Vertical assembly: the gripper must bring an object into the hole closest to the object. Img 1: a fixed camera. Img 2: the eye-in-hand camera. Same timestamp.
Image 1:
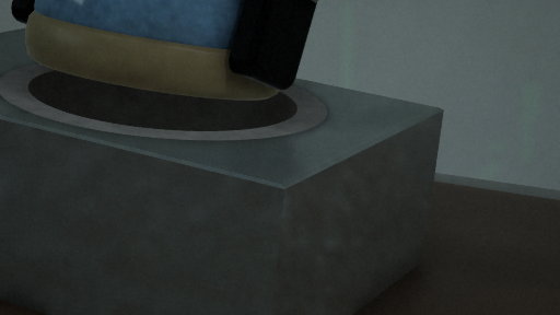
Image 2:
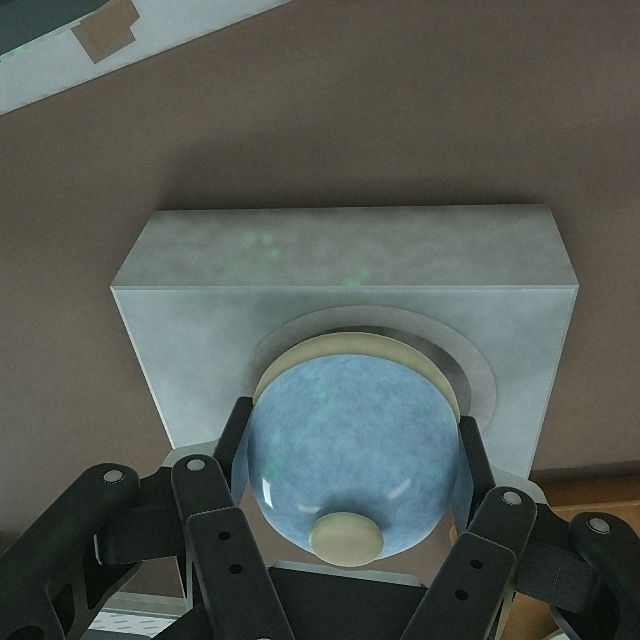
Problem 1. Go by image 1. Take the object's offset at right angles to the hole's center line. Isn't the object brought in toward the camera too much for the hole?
No
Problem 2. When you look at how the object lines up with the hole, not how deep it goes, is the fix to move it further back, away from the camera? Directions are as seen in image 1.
No
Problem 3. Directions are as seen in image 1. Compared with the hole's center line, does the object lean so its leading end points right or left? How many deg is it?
Left, 4°
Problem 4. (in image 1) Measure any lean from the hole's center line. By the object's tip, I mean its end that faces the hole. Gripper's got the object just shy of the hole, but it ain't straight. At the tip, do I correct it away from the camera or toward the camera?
Away
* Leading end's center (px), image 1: (153, 76)
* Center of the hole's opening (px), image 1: (164, 94)
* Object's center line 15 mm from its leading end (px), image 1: (162, 16)
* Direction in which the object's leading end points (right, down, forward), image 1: [-0.17, 0.97, 0.16]
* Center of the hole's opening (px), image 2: (367, 401)
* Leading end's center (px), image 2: (354, 409)
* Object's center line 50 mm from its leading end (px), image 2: (345, 544)
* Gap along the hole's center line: 4.0 mm
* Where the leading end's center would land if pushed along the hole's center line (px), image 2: (355, 400)
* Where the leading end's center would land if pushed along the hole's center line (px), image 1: (152, 91)
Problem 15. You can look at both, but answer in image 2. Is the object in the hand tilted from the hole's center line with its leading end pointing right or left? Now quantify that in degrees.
0°
